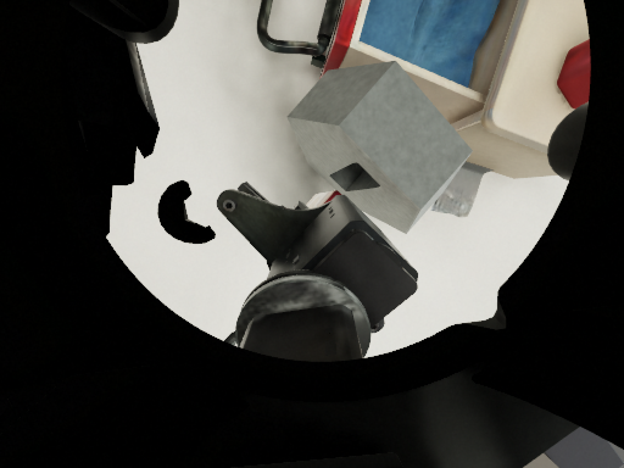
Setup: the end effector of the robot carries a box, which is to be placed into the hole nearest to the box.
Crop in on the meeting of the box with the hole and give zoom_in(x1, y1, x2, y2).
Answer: zoom_in(300, 130, 430, 260)
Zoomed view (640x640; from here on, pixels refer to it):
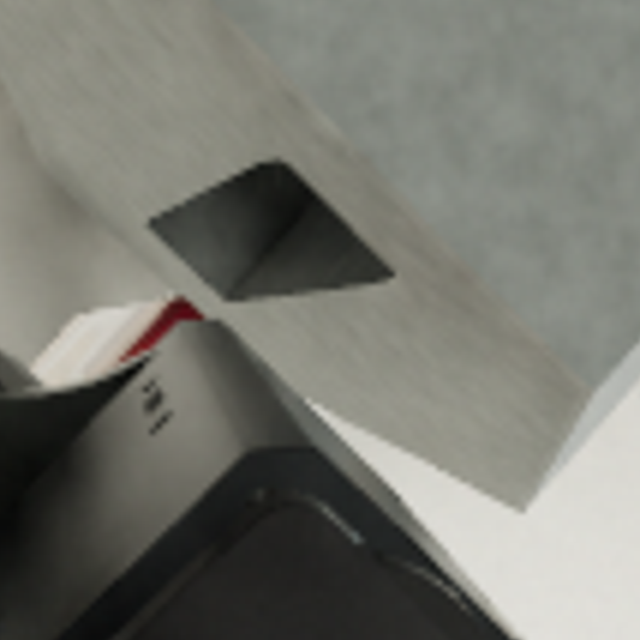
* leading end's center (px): (159, 338)
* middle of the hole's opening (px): (247, 245)
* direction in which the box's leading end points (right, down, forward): [0.67, -0.75, 0.01]
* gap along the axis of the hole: 19 mm
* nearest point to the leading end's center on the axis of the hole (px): (166, 338)
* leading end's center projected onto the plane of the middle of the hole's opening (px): (238, 247)
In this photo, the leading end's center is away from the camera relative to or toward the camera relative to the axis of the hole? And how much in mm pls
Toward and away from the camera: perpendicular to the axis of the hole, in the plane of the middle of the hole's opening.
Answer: Can't tell exactly from this view: probably between 4 mm toward and 11 mm away. I'd look again from closer, or from another side.
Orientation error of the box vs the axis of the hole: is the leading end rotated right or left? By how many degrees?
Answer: 0°
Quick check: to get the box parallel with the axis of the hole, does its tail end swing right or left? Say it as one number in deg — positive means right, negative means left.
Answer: 0
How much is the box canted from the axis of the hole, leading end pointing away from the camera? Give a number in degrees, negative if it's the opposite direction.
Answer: 1
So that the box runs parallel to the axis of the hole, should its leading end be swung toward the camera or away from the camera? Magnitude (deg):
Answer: 1° toward
